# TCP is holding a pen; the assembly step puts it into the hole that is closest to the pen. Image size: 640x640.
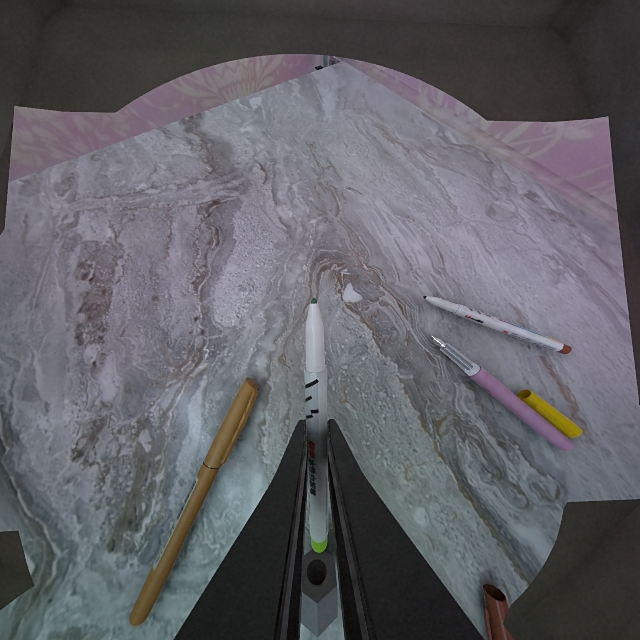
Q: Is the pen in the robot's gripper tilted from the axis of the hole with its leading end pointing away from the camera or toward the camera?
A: away
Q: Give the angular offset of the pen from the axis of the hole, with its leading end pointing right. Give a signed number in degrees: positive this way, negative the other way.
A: 1
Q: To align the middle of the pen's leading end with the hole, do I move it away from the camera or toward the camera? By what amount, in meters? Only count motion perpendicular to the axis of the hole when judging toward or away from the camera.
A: away, 0.003 m
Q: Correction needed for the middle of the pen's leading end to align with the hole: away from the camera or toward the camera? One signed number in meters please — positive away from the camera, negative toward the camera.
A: 0.003
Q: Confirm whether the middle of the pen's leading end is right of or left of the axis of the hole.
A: right
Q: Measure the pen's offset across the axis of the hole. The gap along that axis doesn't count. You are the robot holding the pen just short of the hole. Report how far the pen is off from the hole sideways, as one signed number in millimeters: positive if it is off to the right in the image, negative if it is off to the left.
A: +2 mm
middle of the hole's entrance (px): (316, 571)
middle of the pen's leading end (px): (319, 542)
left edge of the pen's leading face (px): (311, 542)
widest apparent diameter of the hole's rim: 26 px
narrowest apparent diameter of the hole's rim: 20 px
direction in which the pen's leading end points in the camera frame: [0.02, 0.99, 0.17]
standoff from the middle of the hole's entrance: 0.018 m
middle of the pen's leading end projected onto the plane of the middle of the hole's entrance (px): (319, 577)
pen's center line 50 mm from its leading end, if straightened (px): (318, 446)
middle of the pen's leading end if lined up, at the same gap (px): (316, 536)
